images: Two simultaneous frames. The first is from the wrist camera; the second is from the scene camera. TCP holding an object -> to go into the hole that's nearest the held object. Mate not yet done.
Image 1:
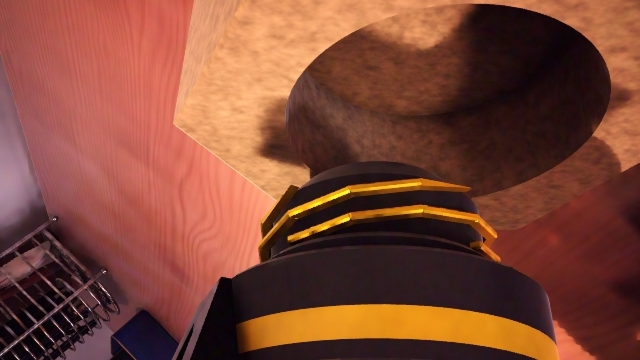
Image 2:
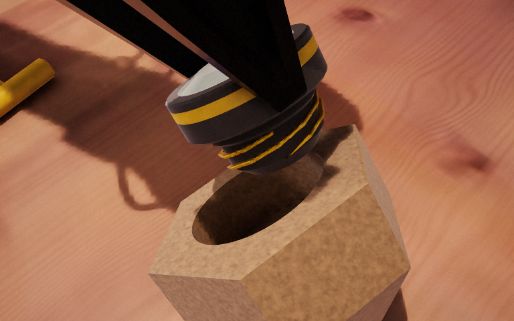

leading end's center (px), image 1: [374, 202]
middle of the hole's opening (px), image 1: [441, 124]
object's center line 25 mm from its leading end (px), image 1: [377, 342]
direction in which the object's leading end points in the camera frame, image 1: [0.03, -0.86, 0.51]
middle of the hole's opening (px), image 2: [255, 193]
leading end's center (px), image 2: [283, 151]
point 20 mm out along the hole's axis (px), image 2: [227, 147]
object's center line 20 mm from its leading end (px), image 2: [256, 102]
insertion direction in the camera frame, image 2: [0.48, 0.81, 0.34]
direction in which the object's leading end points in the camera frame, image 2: [0.46, 0.82, 0.35]
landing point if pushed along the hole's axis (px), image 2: [294, 171]
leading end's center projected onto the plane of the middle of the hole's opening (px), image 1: [372, 161]
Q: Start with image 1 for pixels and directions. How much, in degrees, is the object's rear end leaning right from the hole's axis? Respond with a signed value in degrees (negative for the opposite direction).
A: -1
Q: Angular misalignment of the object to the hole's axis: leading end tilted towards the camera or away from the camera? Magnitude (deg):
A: towards, 1°
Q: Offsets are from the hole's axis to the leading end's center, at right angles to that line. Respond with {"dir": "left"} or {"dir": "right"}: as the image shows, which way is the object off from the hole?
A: {"dir": "left"}
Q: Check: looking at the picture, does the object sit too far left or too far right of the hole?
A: Too far left
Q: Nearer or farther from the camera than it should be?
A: farther
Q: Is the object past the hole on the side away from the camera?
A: Yes
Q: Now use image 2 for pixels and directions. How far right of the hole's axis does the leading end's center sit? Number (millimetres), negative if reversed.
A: 15.7
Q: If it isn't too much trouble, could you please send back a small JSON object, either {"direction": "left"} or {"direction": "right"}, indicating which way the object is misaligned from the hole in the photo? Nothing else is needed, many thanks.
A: {"direction": "right"}
